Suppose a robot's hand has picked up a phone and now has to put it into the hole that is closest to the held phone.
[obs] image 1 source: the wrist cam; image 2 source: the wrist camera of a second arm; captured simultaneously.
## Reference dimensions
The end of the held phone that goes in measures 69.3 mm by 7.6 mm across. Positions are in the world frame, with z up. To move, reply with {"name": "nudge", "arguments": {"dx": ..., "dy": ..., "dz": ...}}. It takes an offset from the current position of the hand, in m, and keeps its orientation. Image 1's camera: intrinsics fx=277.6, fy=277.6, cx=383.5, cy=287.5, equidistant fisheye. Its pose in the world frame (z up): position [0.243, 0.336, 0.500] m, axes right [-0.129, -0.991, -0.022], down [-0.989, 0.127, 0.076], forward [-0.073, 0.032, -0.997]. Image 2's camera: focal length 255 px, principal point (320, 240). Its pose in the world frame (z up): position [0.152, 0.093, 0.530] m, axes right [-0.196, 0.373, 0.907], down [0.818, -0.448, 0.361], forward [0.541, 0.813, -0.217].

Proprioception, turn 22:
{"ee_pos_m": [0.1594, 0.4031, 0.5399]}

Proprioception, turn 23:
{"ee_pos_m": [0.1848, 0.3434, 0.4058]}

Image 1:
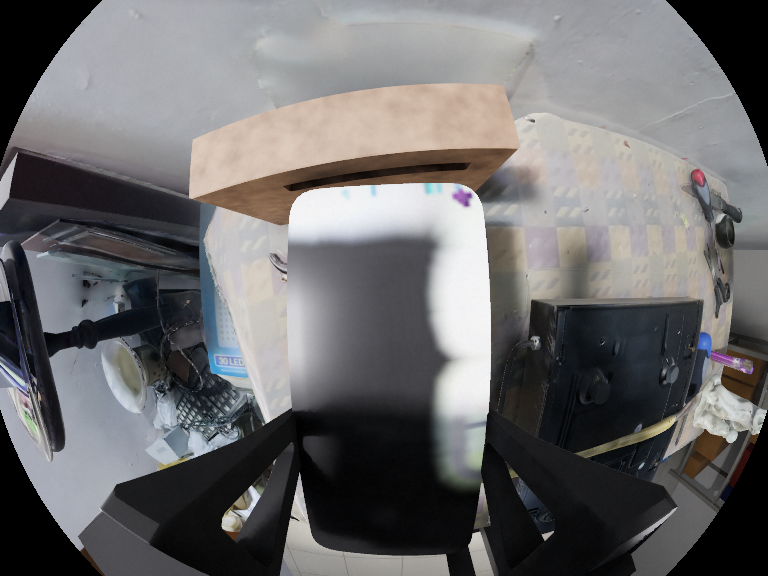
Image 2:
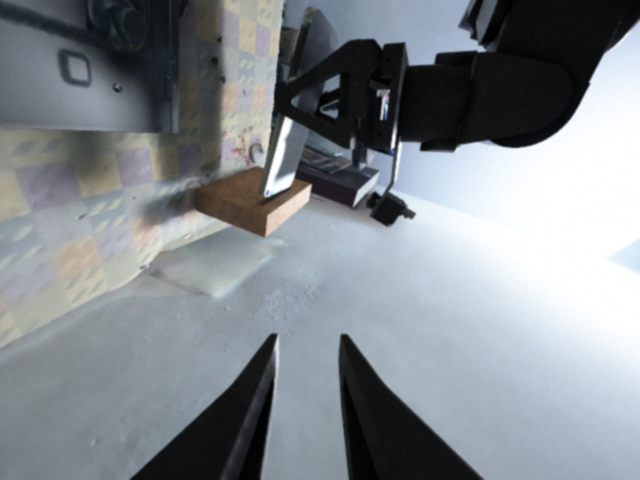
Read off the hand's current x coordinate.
0.1848
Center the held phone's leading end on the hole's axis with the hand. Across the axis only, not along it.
{"name": "nudge", "arguments": {"dx": 0.0001, "dy": 0.0027, "dz": -0.0004}}
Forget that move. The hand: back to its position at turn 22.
{"name": "nudge", "arguments": {"dx": -0.0254, "dy": 0.0597, "dz": 0.1341}}
